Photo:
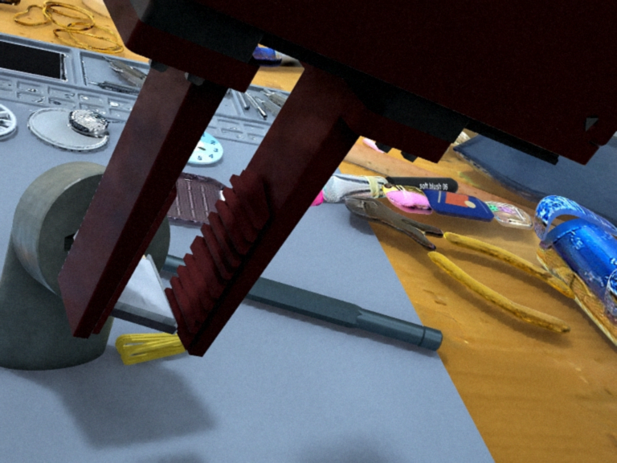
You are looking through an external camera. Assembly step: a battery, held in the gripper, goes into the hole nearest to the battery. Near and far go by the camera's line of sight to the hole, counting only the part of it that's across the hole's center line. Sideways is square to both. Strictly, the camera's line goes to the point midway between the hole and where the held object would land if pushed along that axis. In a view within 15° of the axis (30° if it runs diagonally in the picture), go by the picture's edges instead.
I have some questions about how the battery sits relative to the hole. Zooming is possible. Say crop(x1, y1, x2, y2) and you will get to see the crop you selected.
crop(0, 200, 170, 370)
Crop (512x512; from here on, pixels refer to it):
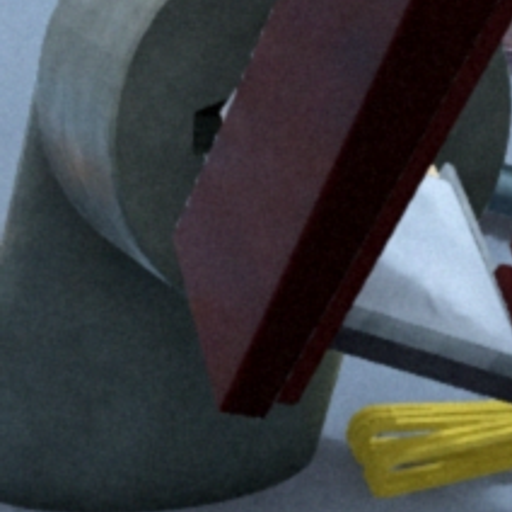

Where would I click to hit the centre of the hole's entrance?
(321, 126)

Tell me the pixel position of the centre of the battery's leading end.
(339, 137)

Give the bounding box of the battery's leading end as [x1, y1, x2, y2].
[218, 83, 453, 188]

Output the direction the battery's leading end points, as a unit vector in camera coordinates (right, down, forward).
[-0.38, -0.59, 0.71]

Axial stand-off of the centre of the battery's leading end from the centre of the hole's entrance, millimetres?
7.5 mm

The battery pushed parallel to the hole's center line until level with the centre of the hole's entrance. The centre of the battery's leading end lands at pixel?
(307, 120)

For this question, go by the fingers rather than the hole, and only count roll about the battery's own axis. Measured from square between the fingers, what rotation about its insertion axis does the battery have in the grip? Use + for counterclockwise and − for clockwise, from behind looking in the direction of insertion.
-8°

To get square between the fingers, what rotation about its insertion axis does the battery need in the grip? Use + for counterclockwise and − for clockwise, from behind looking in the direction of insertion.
8°

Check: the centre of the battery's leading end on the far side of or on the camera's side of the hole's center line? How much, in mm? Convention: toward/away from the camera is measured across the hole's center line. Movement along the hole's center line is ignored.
camera's side, 1.5 mm

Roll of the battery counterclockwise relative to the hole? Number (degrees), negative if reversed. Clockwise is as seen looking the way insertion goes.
-21

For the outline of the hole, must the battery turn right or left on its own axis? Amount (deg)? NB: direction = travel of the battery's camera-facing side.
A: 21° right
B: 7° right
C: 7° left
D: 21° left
D

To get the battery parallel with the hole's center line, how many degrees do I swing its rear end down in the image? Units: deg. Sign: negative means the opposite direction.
-25

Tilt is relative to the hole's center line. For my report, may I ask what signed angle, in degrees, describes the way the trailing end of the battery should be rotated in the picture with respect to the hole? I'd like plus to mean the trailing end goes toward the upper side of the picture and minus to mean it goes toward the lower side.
+25°
